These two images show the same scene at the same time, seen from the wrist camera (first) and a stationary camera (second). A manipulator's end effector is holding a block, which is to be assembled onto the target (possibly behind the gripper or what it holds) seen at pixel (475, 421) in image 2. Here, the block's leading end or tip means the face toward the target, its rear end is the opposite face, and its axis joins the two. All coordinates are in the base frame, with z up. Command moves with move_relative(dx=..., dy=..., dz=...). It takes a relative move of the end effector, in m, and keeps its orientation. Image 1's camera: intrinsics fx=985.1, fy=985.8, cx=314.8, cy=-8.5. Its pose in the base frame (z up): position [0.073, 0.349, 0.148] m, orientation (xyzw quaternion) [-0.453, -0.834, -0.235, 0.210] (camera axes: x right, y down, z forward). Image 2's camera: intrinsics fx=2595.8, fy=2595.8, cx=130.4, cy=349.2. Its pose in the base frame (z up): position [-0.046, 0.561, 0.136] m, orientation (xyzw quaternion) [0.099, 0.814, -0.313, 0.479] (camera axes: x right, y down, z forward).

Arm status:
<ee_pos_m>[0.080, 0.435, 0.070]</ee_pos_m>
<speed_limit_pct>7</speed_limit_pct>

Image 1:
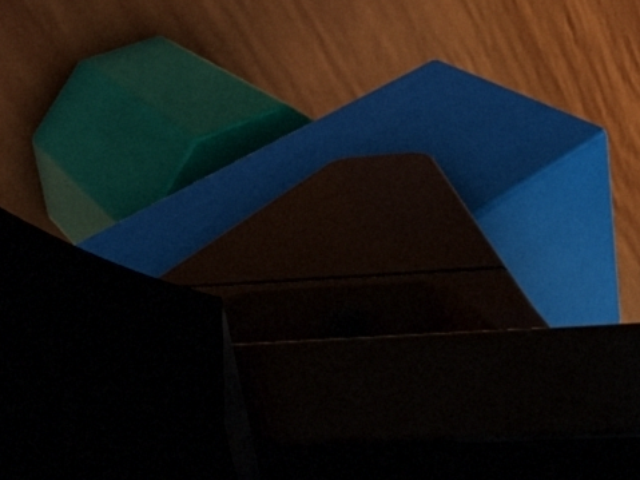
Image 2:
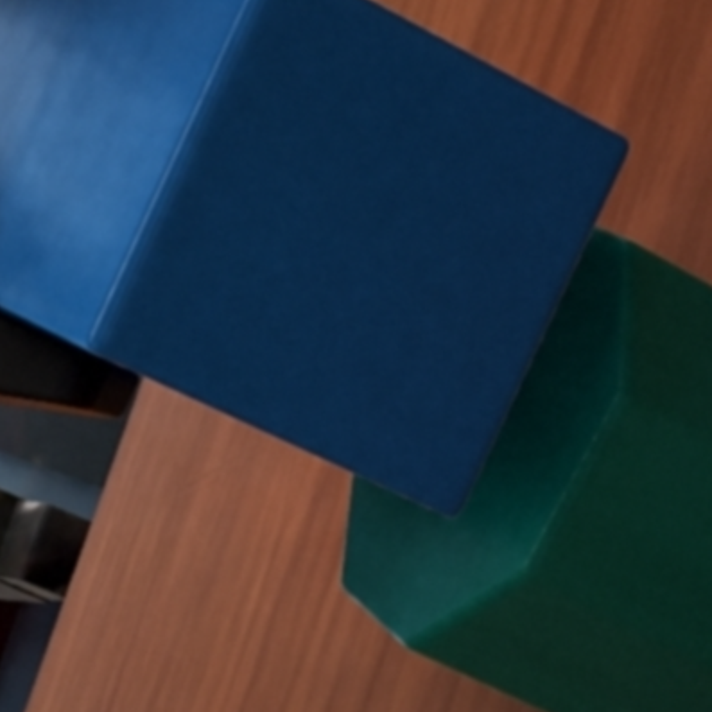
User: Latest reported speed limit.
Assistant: 7%
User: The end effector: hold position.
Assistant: move_relative(dx=0.000, dy=0.000, dz=0.000)
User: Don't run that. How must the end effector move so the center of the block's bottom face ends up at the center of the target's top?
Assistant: move_relative(dx=0.001, dy=0.007, dz=-0.012)
